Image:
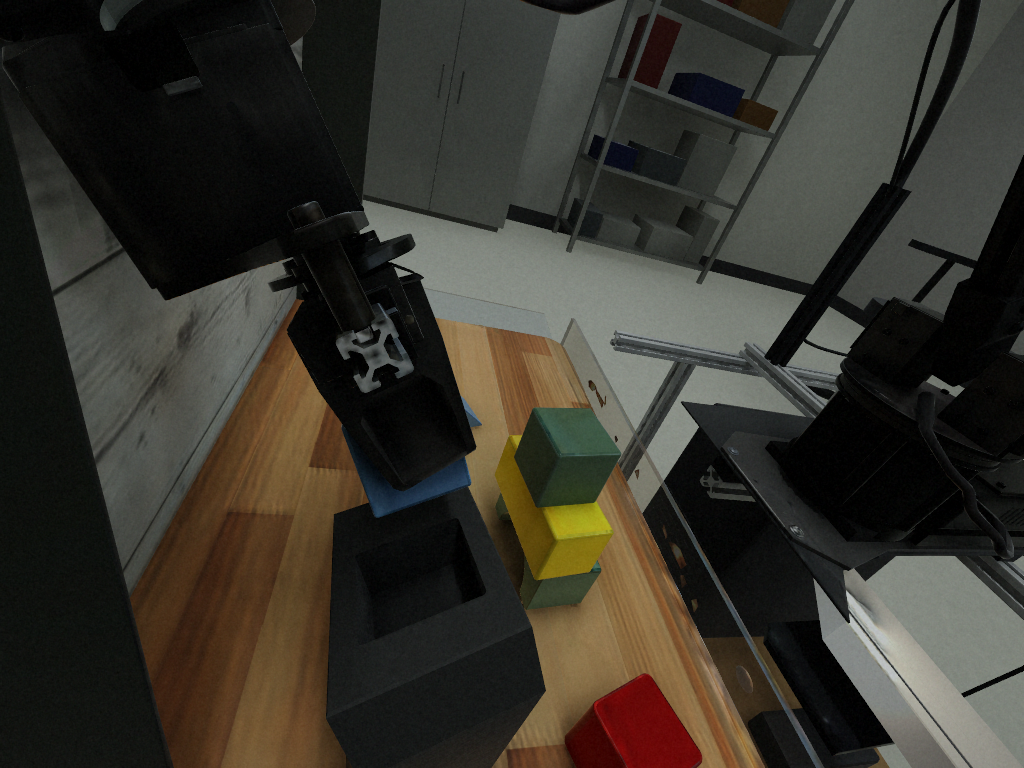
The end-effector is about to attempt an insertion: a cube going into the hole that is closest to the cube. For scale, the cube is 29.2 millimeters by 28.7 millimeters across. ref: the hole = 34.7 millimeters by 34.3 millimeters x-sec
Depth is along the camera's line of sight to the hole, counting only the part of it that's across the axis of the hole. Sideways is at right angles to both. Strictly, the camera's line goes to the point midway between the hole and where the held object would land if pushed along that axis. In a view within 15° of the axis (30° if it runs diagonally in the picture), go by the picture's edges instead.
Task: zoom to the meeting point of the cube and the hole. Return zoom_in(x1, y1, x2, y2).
zoom_in(280, 390, 570, 680)
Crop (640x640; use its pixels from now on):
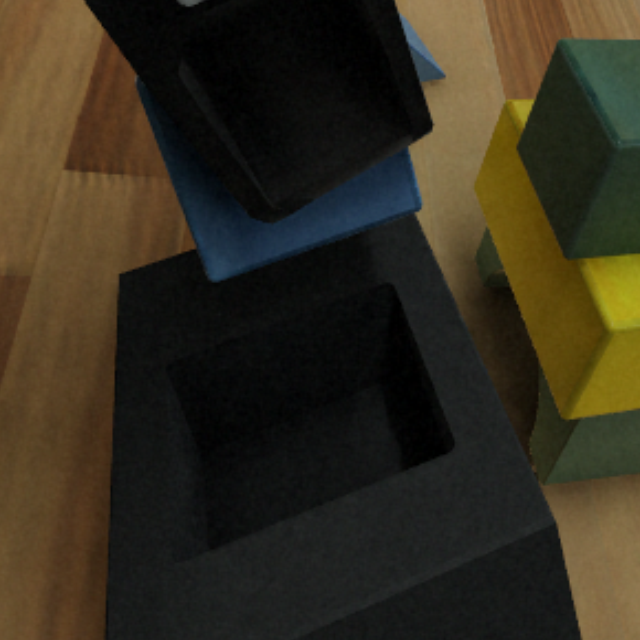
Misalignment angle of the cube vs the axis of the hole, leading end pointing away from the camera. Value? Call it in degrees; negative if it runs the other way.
-1.2
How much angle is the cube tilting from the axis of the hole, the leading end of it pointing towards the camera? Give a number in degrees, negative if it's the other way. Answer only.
1.2
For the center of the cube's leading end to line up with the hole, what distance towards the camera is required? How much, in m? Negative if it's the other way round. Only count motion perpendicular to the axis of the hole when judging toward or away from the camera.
0.017
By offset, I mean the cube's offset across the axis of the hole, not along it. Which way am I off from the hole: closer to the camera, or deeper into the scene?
Deeper into the scene.
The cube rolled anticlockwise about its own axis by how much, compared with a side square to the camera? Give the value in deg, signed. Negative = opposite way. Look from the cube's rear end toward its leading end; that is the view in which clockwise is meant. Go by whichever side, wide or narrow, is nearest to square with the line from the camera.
-1.4
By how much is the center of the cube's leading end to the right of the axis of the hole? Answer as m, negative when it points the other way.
0.009
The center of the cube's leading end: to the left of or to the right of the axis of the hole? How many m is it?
right, 0.009 m
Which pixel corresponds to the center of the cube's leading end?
(306, 194)
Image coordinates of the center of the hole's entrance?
(299, 402)
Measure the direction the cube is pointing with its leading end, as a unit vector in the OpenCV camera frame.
[0.18, 0.91, 0.38]
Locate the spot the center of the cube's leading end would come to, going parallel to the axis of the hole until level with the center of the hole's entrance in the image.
(338, 299)
